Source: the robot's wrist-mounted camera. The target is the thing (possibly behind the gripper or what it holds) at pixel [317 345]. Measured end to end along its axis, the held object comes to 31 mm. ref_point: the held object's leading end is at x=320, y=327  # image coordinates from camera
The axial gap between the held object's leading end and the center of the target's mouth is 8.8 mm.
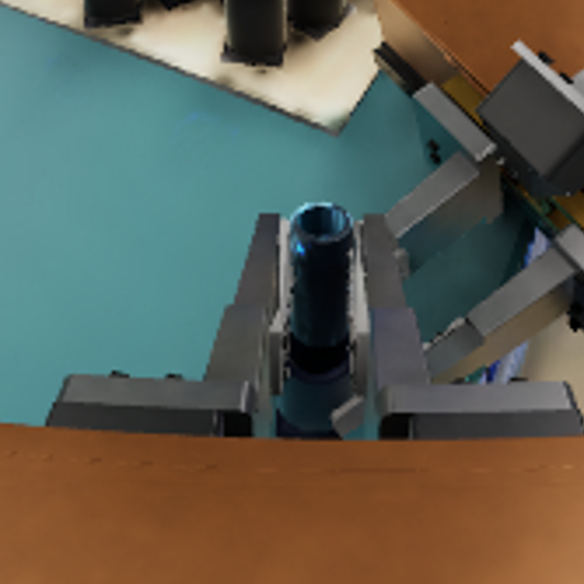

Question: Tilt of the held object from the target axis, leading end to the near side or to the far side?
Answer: Near side
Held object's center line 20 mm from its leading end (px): x=321, y=261
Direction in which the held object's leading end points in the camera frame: [0.02, 0.82, 0.57]
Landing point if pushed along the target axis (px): x=319, y=345
